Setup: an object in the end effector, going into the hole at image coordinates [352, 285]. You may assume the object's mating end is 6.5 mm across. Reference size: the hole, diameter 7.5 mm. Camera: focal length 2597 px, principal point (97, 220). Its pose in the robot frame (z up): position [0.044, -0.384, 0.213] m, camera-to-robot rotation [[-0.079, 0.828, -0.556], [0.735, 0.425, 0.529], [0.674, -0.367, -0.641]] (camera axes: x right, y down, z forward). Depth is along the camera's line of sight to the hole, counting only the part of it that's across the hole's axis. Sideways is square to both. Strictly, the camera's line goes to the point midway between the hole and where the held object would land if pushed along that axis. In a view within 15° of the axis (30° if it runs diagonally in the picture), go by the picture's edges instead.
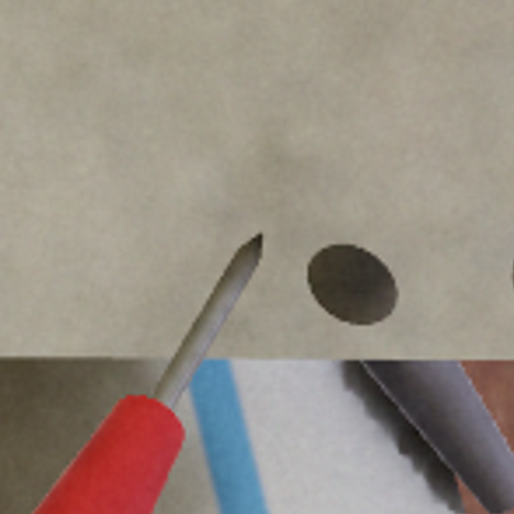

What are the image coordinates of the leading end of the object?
(263, 231)
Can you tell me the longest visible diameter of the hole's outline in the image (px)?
96
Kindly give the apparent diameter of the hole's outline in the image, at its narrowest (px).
73
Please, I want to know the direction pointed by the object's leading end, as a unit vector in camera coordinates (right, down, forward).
[0.42, -0.63, 0.66]
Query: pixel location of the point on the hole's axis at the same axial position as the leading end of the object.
(351, 285)
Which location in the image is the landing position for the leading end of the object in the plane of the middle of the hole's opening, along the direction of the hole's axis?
(263, 230)
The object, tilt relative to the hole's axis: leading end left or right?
left
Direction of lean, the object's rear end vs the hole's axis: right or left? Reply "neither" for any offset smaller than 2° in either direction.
right
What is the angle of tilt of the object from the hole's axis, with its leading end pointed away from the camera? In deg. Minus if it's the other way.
-7.0
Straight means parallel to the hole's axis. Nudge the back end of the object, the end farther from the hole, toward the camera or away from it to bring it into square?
Toward the camera
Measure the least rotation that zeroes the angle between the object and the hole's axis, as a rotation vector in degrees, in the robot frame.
[-2, -4, -6]
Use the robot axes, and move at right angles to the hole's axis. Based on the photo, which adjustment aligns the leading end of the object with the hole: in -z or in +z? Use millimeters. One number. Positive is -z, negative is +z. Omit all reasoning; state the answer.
-3.7
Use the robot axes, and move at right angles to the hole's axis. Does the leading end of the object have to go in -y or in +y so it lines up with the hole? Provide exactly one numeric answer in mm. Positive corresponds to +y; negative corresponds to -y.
6.3
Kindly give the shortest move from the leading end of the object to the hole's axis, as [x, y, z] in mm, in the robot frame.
[3.5, 6.3, 3.7]
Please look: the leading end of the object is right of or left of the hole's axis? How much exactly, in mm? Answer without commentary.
8.1 mm left
